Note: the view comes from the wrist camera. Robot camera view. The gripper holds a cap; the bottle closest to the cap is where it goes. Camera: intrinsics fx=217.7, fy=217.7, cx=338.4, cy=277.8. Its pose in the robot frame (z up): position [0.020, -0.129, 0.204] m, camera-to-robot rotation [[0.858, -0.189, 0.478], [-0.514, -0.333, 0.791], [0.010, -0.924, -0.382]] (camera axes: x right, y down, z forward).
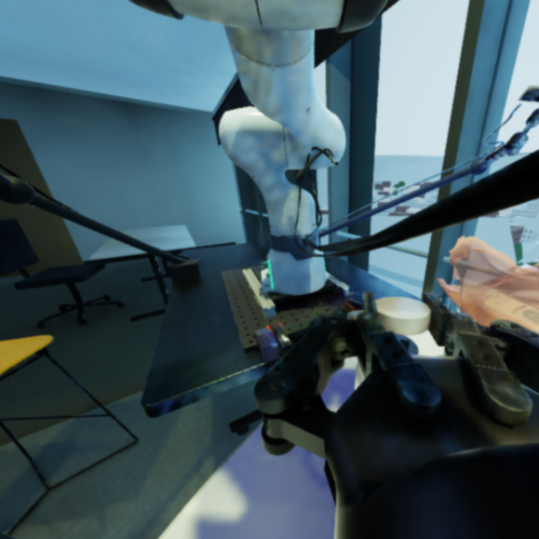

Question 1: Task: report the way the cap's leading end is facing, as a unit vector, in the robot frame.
[-0.06, -0.12, -0.99]
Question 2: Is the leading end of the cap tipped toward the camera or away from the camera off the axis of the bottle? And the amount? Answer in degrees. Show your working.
Leading end at (399, 321)
10 mm back along its center line: (400, 308)
If it were straight, that would be at (401, 309)
The difference has a component of 0.9 px away from the camera
At about 0.7 px/mm, that's 0.9 / 0.7 = 1.3 mm
Its top leans asin(1.3 / 10) = 7° that way, so its leading end points toward the camera
=> toward, 7°
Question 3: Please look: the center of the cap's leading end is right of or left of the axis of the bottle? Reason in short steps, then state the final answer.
Leading end at (399, 321), bottle at (394, 346)
Gap along the axis ≈ 22.4 mm
Pushed straight on, it lands at (396, 346)
Its miss has a component of 1.6 px right
Scale that way ≈ 1.38 px/mm
Offset = 1.6 / 1.38 = 1.2 mm
=> right
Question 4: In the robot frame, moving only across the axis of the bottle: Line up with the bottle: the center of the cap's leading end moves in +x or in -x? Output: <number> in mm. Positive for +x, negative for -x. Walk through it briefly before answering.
Move right ≈ -1.1 mm, along [0.65, -0.76, 0.00]
Move away from the camera ≈ 0.1 mm, along [0.76, 0.65, 0.00]
x: -1.1 × 0.65 + 0.1 × 0.76 = -0.6 mm
=> -0.6
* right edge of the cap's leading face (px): (429, 325)
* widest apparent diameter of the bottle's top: 48 px
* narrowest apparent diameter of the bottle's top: 29 px
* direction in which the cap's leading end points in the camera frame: [0.00, 0.97, 0.25]
